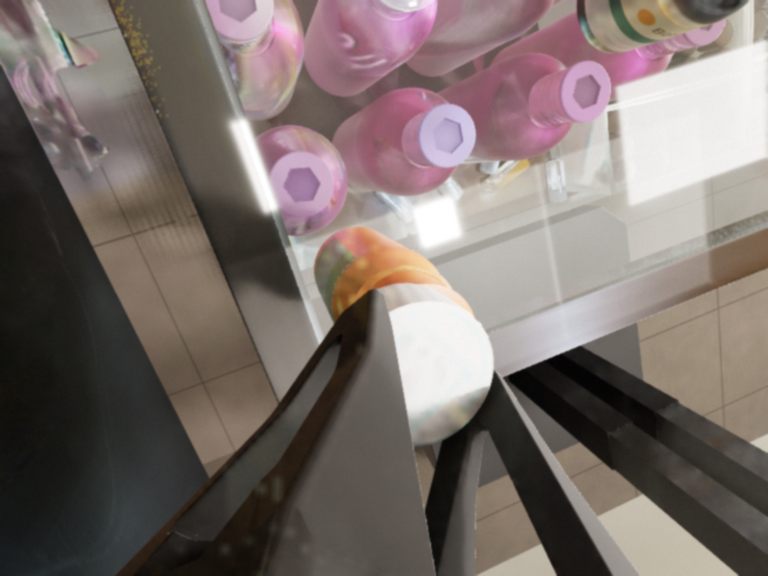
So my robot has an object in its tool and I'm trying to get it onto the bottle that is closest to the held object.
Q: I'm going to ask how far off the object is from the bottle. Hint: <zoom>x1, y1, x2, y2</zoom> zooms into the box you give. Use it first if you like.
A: <zoom>240, 120, 580, 460</zoom>
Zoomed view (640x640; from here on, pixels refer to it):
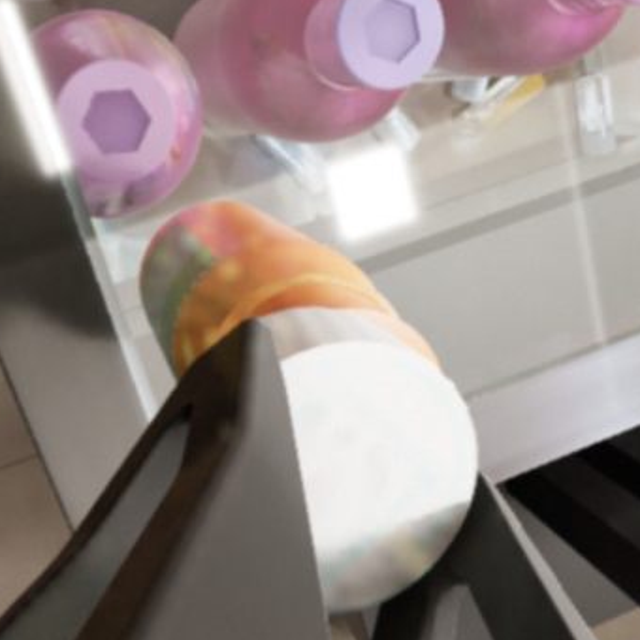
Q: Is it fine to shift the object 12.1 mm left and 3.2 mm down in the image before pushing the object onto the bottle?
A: No. That move goes the wrong way. Move the object 12.1 mm right and 3.2 mm down in the image. Then slide it straight on.
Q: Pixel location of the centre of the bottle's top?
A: (344, 414)
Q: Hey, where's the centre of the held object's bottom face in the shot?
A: (300, 432)
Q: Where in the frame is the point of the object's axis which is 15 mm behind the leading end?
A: (332, 472)
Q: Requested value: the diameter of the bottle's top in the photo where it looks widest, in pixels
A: 219 px
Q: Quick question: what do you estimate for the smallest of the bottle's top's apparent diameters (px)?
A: 193 px
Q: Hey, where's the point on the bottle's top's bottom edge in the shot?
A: (342, 515)
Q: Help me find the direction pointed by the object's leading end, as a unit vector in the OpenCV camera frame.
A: [-0.26, -0.25, 0.93]
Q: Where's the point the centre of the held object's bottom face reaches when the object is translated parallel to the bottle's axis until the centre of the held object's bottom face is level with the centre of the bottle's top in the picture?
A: (278, 403)
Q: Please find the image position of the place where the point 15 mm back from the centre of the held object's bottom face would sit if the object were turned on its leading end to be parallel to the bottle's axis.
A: (330, 472)
